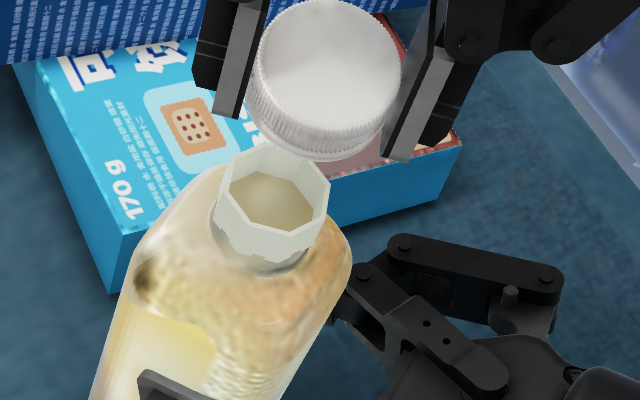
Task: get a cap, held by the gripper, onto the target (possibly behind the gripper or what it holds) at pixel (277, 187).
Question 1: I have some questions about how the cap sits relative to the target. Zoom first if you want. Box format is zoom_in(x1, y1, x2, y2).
zoom_in(140, 0, 460, 320)
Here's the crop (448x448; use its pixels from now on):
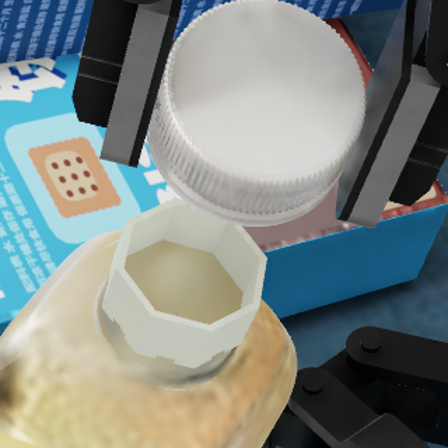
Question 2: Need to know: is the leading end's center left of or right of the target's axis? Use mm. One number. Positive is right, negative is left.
-0.2
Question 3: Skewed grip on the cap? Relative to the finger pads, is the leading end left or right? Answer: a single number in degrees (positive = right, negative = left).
0
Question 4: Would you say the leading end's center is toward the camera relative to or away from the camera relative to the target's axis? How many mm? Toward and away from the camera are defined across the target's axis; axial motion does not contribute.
away, 0.2 mm
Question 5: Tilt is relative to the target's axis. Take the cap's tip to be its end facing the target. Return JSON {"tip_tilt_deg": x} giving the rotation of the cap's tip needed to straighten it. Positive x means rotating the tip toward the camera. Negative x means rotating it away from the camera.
{"tip_tilt_deg": 14}
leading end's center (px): (247, 131)
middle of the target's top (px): (192, 263)
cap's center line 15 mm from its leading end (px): (264, 94)
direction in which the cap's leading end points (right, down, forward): [-0.19, 0.34, 0.92]
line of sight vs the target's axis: 36 degrees
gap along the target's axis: 43.2 mm
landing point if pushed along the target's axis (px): (191, 261)
